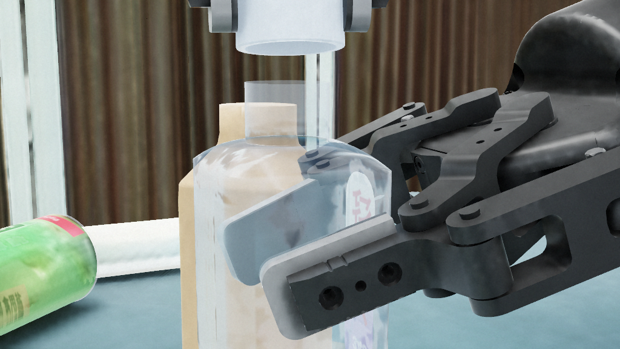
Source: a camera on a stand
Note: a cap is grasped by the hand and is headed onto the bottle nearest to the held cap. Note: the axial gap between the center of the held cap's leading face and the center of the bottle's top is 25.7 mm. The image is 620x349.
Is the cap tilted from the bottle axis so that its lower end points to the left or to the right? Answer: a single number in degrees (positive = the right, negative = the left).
1
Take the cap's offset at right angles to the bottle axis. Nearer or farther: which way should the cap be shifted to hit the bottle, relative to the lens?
Farther
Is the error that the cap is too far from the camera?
No
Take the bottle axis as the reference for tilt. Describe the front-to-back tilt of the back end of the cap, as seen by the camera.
Leaning away from the camera
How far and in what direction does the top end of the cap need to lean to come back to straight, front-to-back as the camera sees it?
8° toward the camera
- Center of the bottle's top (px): [286, 139]
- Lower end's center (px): [290, 48]
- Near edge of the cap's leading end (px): [290, 39]
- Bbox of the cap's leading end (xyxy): [235, 39, 344, 55]
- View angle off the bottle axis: 83°
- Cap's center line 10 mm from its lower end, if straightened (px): [290, 10]
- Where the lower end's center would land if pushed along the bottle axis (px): [291, 143]
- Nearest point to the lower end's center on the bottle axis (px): [286, 48]
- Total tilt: 8°
